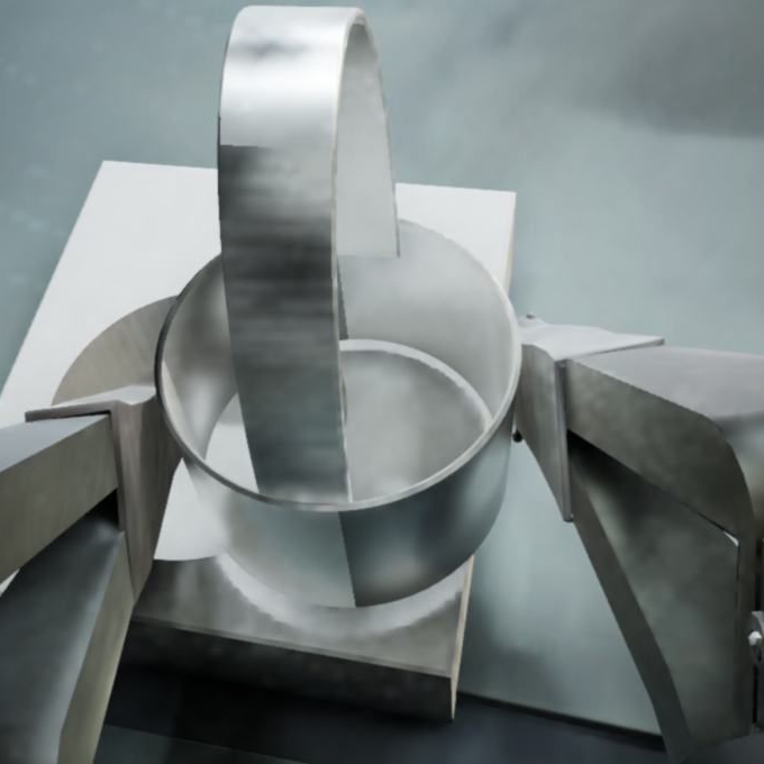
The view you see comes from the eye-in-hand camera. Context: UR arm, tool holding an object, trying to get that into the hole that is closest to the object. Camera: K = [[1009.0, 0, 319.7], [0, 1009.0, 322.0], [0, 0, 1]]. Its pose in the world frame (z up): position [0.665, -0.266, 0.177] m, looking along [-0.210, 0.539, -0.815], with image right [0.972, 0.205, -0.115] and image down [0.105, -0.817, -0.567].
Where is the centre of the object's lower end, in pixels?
(351, 459)
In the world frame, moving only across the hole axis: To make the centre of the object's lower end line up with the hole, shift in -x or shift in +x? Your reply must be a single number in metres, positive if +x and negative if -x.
-0.029
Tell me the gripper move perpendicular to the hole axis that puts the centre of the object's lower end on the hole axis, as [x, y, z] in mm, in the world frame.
[-29.5, 6.2, 0.0]
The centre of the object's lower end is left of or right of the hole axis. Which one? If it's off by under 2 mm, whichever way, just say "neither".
right
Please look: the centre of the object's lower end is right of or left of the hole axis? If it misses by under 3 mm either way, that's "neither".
right
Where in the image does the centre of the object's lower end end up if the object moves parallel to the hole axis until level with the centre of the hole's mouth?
(353, 468)
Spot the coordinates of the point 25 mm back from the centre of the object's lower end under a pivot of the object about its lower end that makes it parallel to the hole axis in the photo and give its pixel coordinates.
(336, 378)
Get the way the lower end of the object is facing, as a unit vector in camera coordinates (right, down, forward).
[0.10, 0.61, 0.79]
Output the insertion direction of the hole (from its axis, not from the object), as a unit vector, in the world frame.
[0.00, 0.00, -1.00]
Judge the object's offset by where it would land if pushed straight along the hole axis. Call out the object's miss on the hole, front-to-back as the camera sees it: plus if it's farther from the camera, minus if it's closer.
-20 mm
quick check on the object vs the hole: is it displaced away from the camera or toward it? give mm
toward the camera, 20 mm
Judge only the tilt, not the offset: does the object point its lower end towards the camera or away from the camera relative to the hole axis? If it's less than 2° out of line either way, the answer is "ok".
towards
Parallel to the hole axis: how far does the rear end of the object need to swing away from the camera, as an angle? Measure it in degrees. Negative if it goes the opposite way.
-2
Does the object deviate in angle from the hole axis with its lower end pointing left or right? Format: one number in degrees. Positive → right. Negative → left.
-2
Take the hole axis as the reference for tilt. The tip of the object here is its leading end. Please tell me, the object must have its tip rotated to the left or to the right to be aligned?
To the right.
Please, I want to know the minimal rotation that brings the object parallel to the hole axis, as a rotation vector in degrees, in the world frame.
[3, 0, 0]
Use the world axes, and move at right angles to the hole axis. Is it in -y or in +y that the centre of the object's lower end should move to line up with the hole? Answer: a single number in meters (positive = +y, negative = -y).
0.006
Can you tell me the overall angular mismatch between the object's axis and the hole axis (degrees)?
3°
